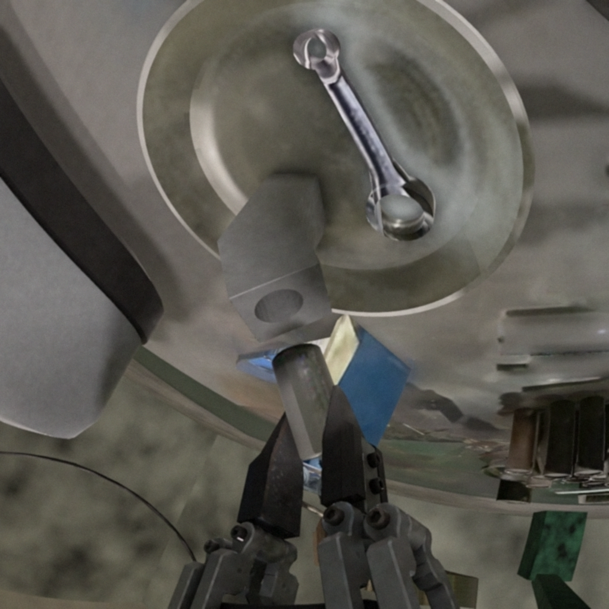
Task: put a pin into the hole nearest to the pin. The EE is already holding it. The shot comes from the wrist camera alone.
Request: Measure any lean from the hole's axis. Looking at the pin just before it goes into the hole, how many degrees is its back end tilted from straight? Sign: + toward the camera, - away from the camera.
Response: -4°
